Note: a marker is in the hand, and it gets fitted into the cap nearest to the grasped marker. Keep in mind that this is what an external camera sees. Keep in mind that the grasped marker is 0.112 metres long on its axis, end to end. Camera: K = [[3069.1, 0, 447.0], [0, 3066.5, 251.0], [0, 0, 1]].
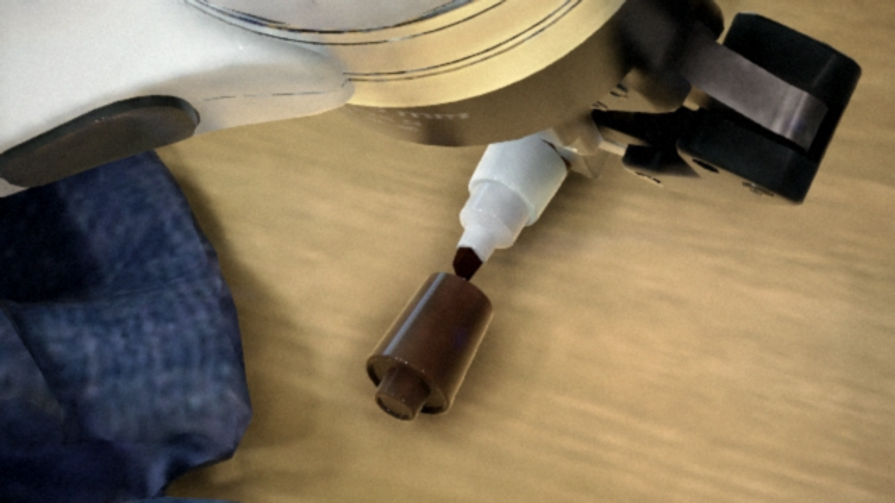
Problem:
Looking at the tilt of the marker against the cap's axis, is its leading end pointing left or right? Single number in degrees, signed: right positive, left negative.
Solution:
0

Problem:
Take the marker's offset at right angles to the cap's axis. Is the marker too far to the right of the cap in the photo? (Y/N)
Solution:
N

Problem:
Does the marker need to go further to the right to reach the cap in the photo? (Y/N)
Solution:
Y
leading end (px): (457, 280)
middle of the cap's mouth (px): (460, 295)
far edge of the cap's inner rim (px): (452, 309)
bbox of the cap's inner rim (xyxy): [429, 273, 491, 317]
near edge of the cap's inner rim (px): (468, 282)
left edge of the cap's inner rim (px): (429, 278)
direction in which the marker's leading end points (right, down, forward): [-0.46, 0.76, -0.46]
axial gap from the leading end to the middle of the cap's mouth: 3 mm
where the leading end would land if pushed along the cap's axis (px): (451, 291)
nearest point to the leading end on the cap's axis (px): (466, 285)
